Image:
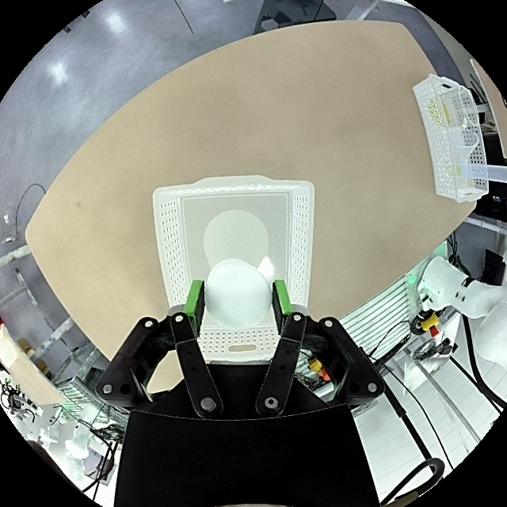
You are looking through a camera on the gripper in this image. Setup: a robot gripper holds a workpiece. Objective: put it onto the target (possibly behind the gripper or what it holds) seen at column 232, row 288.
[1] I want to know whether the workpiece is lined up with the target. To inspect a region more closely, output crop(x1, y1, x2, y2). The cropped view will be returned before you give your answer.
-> crop(170, 230, 280, 340)
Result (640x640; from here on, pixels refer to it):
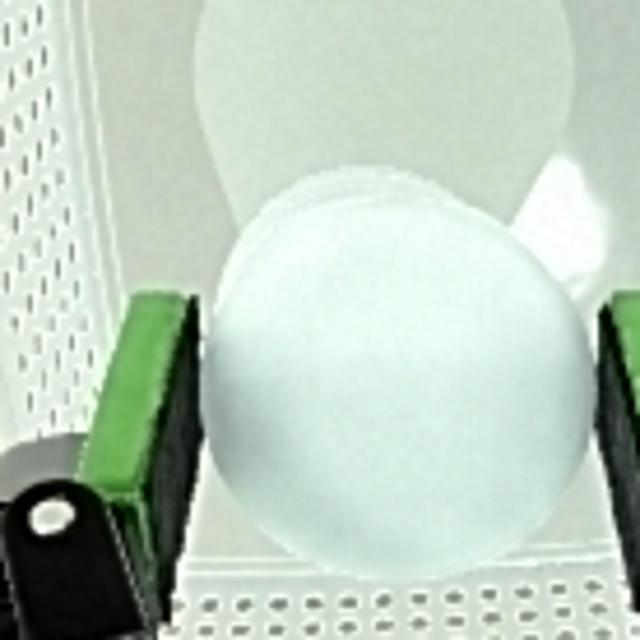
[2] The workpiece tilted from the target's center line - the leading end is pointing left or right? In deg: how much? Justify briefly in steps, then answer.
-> Leading end at (398, 378)
10 mm back along its center line: (397, 393)
If it were straight, that would be at (398, 414)
The difference has a component of 1.1 px left
At about 7.56 px/mm, that's 1.1 / 7.56 = 0.1 mm
Its rear end leans asin(0.1 / 10) = 1° that way, so its leading end points right
Final answer: 1° right
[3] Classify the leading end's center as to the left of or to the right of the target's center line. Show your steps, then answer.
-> Leading end at (398, 378), target at (364, 341)
Gap along the axis ≈ 10.1 mm
Pushed straight on, it lands at (398, 345)
Its miss has a component of 33.9 px right
Scale that way ≈ 6.77 px/mm
Offset = 33.9 / 6.77 = 5.0 mm
Final answer: right
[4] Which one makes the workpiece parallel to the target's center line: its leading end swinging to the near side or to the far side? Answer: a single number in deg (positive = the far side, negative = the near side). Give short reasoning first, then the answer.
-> If it were straight, the workpiece would be seen about 29° from end-on
It's seen about 12° from end-on
Its rear end leans 29 - 12 = 17° to the near side, so its leading end points to the far side
Final answer: -17
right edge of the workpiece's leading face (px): (585, 384)
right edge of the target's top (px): (520, 347)
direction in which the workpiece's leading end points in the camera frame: [-0.07, 0.00, 1.00]
